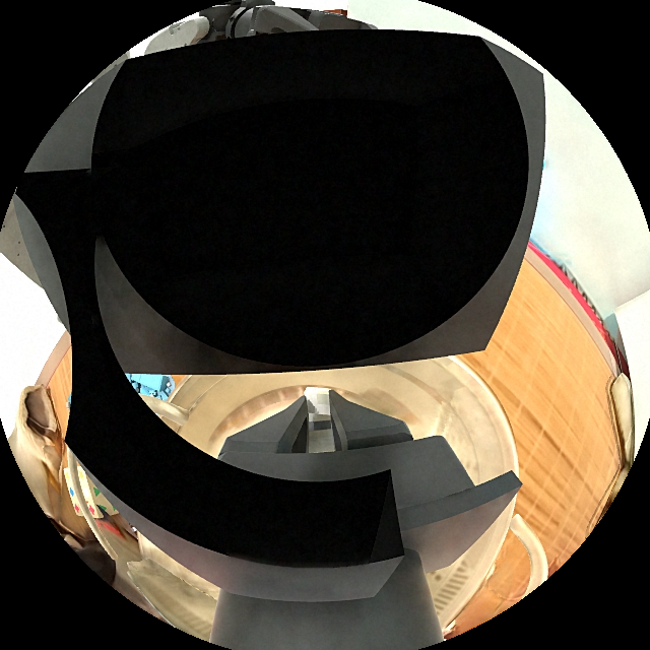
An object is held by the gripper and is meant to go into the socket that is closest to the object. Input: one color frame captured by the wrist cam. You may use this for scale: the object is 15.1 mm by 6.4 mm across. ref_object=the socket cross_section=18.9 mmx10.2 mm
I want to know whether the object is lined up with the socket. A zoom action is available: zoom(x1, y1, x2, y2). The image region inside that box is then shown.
zoom(260, 350, 370, 460)
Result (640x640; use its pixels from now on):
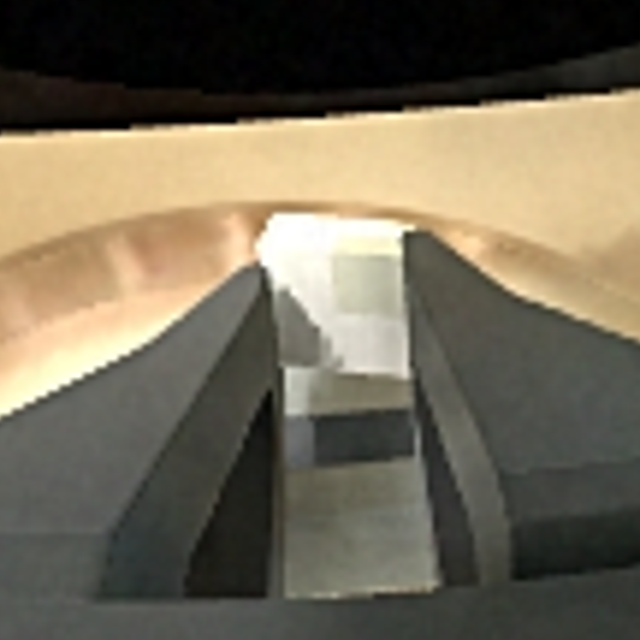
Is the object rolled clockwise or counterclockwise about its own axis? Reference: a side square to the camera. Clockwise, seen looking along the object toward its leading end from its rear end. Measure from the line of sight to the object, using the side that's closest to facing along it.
clockwise
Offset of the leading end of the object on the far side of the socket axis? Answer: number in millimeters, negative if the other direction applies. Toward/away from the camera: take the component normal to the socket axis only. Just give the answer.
-8.2
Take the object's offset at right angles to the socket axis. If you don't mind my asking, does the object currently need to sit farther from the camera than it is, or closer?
farther
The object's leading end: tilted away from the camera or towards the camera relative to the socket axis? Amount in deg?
away, 3°
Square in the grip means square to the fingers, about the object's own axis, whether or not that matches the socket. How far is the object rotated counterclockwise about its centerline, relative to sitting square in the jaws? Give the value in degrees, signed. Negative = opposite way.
-16
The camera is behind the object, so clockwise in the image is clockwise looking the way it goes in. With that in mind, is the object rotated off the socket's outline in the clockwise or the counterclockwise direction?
It's rotated off in the clockwise direction.
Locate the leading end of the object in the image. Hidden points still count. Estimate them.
(349, 353)
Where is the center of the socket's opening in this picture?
(352, 437)
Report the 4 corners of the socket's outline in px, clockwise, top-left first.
(272, 418), (429, 405), (437, 455), (271, 469)
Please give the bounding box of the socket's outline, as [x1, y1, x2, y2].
[271, 405, 437, 469]
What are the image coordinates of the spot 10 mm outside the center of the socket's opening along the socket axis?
(345, 368)
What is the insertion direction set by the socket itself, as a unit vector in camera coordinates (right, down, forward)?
[0.07, 0.97, 0.22]
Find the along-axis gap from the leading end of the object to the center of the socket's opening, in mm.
17.5 mm
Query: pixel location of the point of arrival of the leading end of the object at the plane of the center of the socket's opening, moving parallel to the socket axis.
(361, 479)
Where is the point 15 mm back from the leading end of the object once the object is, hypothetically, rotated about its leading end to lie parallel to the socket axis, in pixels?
(337, 232)
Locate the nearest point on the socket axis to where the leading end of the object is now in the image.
(340, 314)
